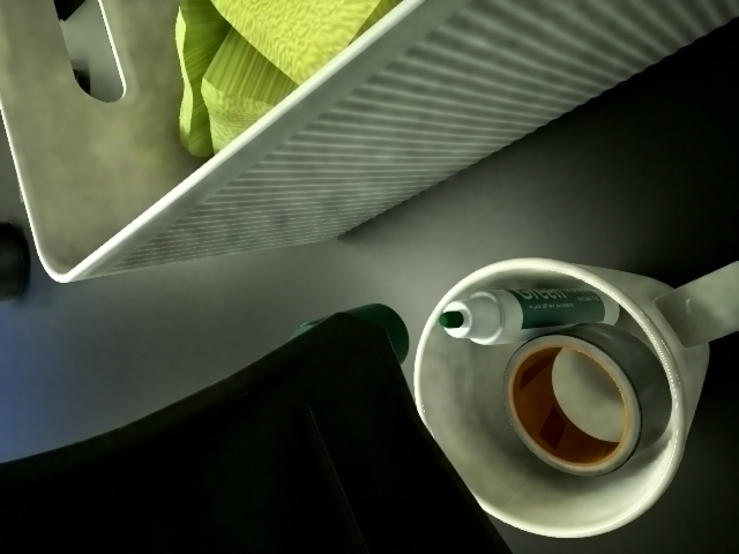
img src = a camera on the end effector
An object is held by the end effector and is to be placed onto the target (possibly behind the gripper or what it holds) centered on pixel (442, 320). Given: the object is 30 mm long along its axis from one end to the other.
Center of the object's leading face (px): (381, 336)
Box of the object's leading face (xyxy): [353, 302, 410, 370]
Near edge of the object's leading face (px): (409, 329)
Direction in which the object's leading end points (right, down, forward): [0.58, -0.19, 0.79]
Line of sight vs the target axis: 32.6°
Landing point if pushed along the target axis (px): (450, 320)
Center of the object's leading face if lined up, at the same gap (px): (373, 336)
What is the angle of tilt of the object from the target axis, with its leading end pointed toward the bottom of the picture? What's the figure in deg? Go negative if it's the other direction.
-7.3
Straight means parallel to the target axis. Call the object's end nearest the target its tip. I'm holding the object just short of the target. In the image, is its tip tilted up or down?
Up
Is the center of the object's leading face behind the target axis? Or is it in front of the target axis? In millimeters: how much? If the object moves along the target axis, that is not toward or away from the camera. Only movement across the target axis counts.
In front, 2 mm
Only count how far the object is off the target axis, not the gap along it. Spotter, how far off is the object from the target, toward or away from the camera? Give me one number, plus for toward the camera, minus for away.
+2 mm
